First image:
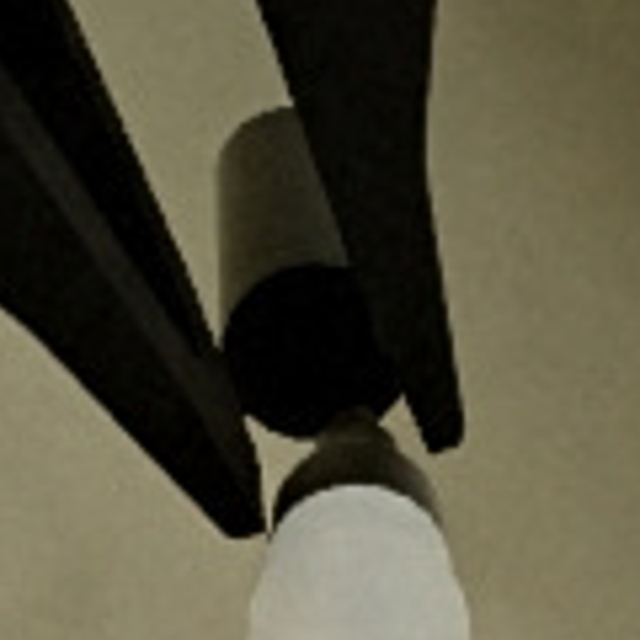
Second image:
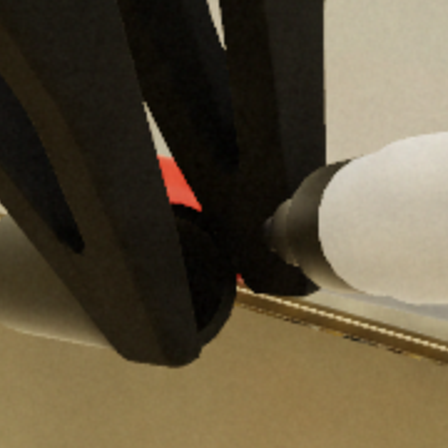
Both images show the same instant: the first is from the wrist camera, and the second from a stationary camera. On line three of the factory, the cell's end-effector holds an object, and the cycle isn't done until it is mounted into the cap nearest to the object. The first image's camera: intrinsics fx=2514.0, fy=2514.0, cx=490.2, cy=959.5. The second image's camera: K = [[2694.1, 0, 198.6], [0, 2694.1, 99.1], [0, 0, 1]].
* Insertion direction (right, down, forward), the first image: [-0.12, -0.64, 0.76]
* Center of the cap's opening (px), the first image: (318, 355)
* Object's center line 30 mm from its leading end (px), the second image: (396, 223)

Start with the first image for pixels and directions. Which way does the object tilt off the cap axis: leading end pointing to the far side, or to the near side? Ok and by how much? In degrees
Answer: Far side, 4 degrees

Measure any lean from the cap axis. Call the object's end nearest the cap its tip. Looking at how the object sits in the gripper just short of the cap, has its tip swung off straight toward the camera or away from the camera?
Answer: Its tip has swung 4° away from the camera.
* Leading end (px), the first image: (355, 415)
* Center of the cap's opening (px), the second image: (168, 280)
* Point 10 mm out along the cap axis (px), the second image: (208, 283)
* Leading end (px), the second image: (270, 234)
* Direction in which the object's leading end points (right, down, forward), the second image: [-0.38, 0.08, 0.92]

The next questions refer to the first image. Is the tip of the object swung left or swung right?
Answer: It's swung right.

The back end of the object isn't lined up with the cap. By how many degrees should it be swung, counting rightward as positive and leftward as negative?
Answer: +4°

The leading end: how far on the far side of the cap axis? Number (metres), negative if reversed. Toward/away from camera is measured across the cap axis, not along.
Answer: -0.0052

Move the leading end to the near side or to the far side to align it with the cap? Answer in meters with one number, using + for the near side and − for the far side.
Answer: -0.0052
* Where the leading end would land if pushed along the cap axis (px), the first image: (335, 298)
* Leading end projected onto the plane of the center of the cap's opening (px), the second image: (178, 230)
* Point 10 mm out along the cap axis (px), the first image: (326, 407)
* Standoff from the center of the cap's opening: 0.0220 m
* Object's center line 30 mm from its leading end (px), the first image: (358, 589)
